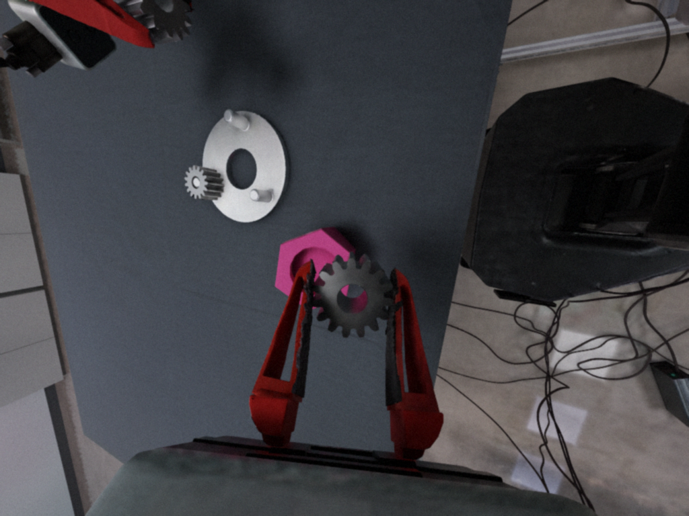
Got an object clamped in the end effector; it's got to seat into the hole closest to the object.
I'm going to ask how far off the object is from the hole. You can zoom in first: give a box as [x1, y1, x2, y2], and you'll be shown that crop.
[260, 200, 440, 380]
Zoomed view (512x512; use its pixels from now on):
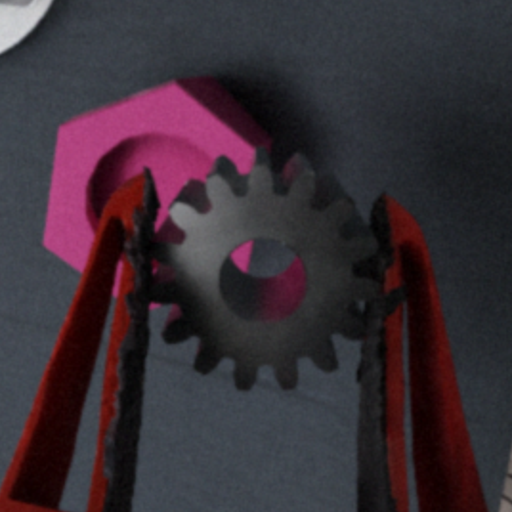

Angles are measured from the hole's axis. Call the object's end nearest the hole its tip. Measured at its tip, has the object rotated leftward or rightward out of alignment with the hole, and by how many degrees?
Rightward, 9°

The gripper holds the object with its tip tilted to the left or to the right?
The tip is tilted to the right.

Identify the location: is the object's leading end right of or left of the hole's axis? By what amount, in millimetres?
23.7 mm right

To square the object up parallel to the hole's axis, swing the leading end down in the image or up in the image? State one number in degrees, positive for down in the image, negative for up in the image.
-2

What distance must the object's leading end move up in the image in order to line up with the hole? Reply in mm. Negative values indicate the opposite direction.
-8.1

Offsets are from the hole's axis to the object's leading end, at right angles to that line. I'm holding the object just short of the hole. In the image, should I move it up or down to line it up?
down

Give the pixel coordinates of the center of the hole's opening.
(156,202)

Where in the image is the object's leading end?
(263,243)

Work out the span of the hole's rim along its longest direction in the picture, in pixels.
141

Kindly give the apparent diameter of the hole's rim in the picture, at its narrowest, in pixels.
136

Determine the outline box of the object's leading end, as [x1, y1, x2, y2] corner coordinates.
[166, 146, 361, 335]

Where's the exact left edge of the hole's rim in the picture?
(84,204)

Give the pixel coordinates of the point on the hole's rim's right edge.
(227,200)

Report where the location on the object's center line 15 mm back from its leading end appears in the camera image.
(263,264)

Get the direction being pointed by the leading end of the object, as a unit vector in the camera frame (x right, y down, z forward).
[0.03, -0.14, 0.99]

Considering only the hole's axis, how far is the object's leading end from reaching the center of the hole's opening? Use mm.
Can't tell exactly when looking along the axis: probably 66 to 89 mm. A side view would settle it.

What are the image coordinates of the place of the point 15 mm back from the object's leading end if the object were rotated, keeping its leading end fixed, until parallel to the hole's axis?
(275,266)

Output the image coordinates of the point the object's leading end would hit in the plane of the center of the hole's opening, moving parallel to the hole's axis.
(227,176)

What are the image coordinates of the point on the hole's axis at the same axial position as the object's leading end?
(153,284)
